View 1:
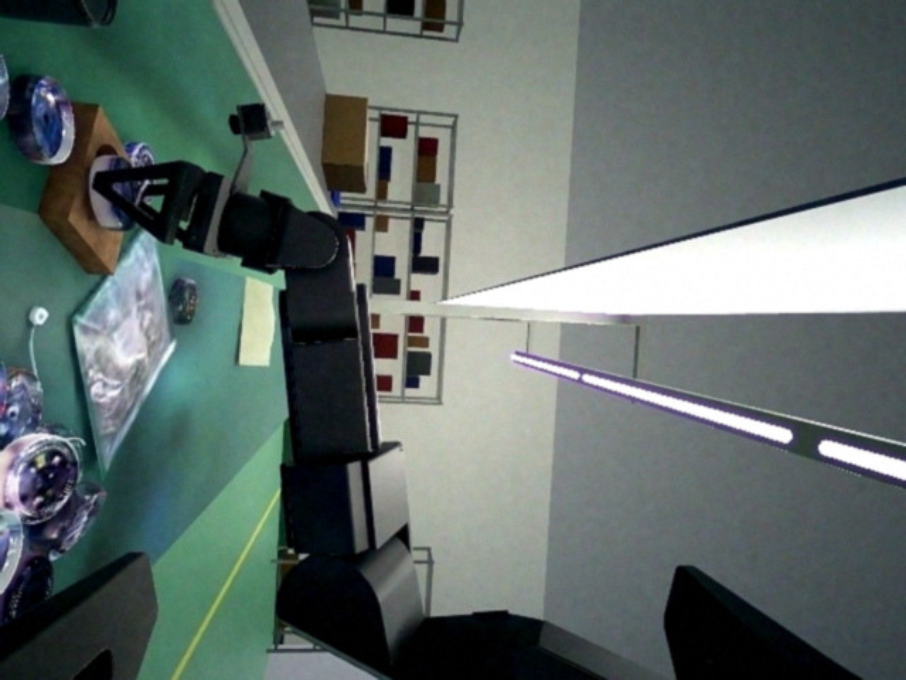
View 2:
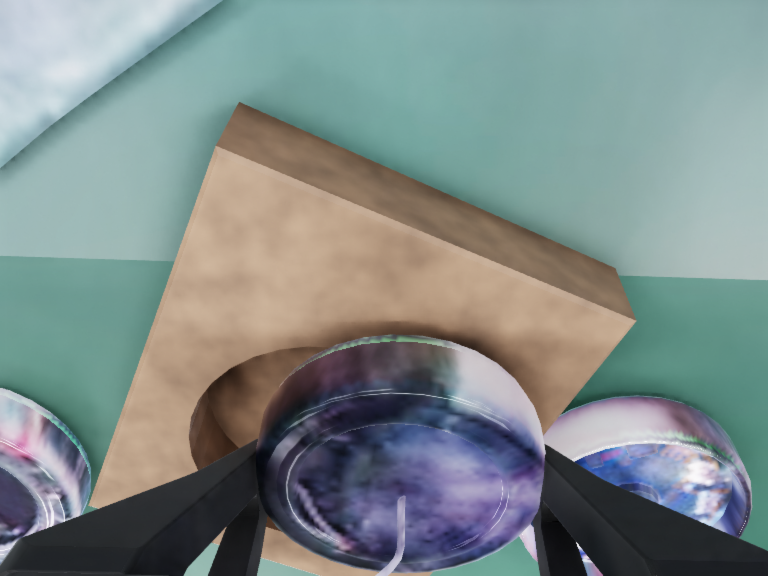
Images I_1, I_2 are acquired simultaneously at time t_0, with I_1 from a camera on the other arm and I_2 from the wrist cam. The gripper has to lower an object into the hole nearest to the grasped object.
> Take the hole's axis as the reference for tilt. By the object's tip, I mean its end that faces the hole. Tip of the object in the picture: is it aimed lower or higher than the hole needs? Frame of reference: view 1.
lower

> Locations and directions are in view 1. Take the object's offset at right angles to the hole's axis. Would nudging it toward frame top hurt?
No

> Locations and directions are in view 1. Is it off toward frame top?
No

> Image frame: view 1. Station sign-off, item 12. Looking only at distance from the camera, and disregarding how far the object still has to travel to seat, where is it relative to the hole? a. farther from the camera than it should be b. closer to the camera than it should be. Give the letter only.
b

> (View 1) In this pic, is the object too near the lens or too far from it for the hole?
Too near

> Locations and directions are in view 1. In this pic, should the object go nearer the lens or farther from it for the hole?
Farther
